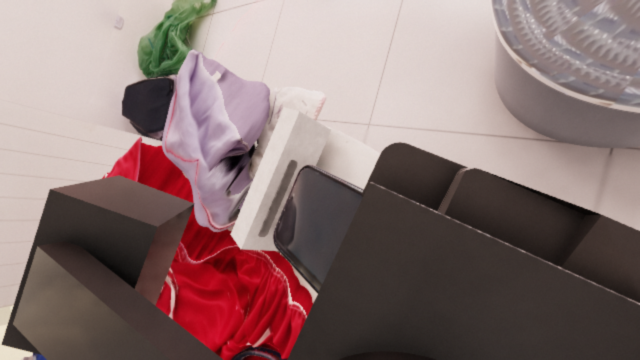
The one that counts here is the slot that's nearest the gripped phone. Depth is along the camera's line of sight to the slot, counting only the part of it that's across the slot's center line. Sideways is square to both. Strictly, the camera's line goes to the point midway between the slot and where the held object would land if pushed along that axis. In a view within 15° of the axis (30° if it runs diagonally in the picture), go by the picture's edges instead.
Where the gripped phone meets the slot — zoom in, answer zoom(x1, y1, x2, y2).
zoom(190, 90, 370, 270)
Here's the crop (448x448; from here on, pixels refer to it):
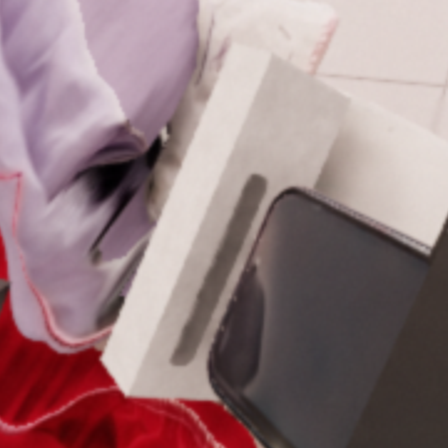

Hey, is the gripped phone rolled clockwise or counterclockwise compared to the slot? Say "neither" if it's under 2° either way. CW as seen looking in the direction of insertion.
neither

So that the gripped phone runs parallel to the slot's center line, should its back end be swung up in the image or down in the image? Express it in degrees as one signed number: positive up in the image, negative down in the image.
-1

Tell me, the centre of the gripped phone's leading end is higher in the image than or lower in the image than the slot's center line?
higher

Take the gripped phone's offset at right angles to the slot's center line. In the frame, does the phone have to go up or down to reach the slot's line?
It has to go down in the frame.
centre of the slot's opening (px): (219, 272)
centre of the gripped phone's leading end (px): (244, 278)
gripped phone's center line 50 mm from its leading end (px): (326, 340)
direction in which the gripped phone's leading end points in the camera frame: [-0.61, -0.33, 0.71]
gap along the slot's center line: 17.3 mm
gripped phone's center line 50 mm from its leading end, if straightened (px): (325, 341)
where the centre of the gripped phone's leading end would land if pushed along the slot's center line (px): (222, 260)
